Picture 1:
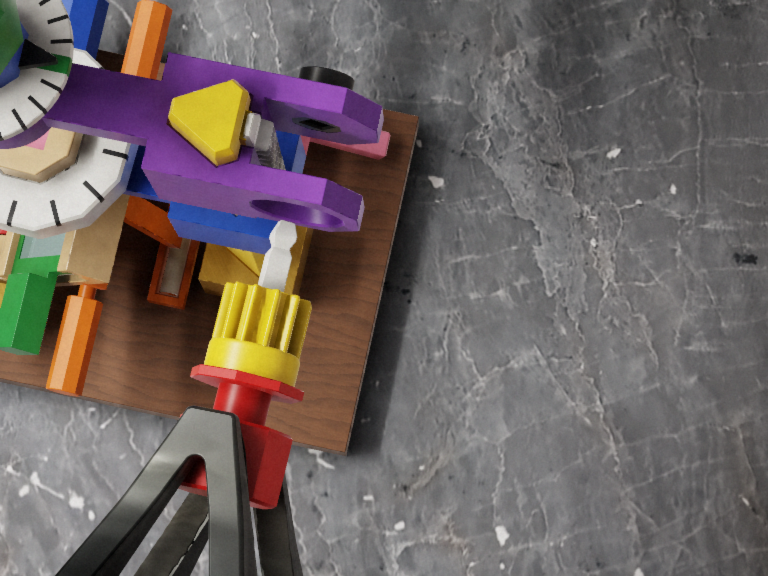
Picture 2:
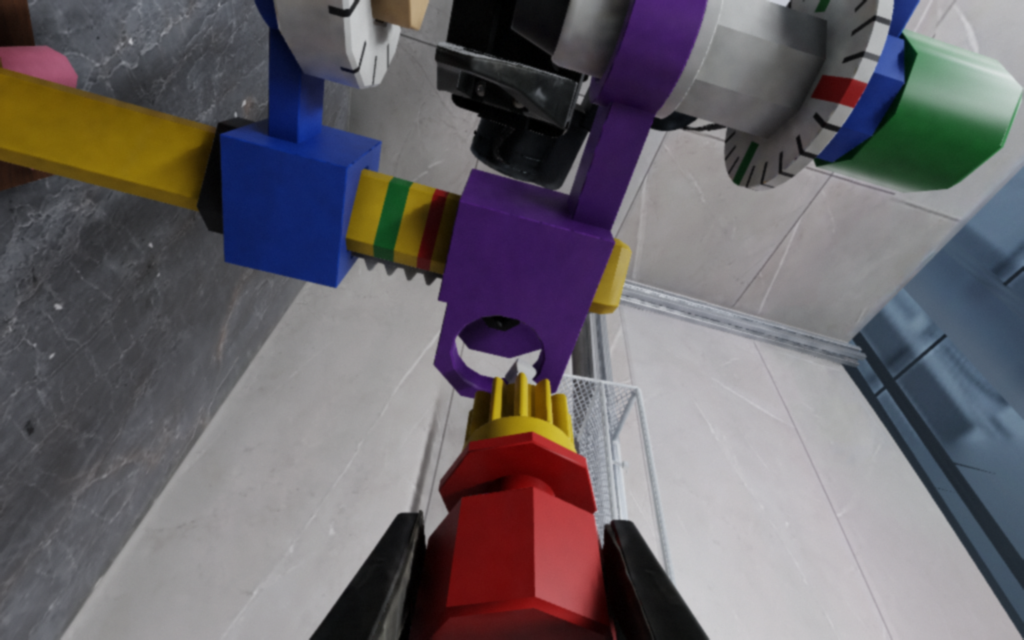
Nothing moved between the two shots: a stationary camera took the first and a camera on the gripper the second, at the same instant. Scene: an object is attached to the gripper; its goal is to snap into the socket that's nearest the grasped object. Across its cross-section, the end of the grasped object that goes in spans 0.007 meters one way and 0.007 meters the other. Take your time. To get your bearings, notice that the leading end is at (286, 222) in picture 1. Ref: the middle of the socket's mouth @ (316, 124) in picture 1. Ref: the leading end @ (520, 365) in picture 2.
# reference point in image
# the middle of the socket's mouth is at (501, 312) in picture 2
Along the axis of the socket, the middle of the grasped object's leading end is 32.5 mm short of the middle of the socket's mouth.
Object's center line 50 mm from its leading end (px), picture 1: (246, 384)
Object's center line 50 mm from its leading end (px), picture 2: (518, 495)
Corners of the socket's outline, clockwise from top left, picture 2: (486, 311), (501, 299), (516, 312), (501, 325)
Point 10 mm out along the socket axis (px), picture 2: (500, 326)
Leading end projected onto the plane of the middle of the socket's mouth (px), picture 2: (521, 313)
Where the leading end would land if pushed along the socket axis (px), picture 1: (310, 118)
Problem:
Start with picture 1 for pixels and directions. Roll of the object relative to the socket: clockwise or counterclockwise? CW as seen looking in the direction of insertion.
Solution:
Counterclockwise
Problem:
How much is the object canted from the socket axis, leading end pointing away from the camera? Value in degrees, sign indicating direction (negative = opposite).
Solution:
0
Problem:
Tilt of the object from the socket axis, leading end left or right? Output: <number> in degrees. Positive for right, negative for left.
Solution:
1
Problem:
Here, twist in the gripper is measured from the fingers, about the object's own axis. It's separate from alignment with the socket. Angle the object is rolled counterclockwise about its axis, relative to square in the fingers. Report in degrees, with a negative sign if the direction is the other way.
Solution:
-31
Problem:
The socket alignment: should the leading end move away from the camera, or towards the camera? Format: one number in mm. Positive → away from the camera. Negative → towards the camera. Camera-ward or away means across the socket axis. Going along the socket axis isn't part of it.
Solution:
6.9
